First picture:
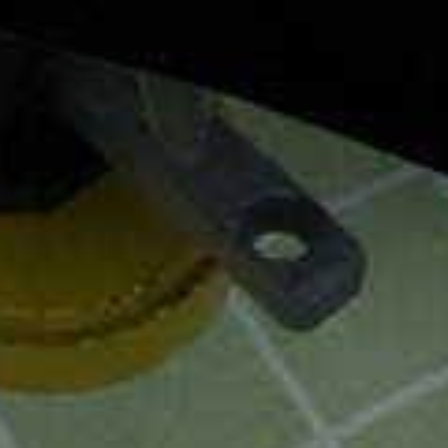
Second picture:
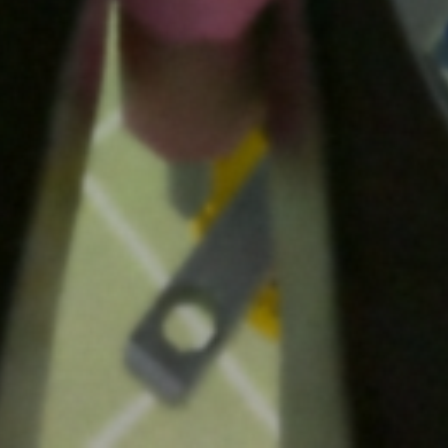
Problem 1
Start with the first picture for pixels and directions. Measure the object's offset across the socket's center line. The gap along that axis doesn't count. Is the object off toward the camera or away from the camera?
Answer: away from the camera

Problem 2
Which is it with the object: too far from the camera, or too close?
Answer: Too far from the camera, 0.9 mm.

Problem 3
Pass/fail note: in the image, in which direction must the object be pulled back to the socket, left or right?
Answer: Right

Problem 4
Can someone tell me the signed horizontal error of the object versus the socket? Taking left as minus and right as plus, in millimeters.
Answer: -8.9 mm

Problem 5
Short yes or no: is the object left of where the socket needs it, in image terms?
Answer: Yes

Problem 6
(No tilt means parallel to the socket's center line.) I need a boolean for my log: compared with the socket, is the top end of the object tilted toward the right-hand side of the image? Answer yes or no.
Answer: no

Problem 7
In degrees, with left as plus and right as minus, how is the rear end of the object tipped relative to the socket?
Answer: +7°

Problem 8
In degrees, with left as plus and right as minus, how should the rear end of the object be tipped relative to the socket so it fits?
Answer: -7°
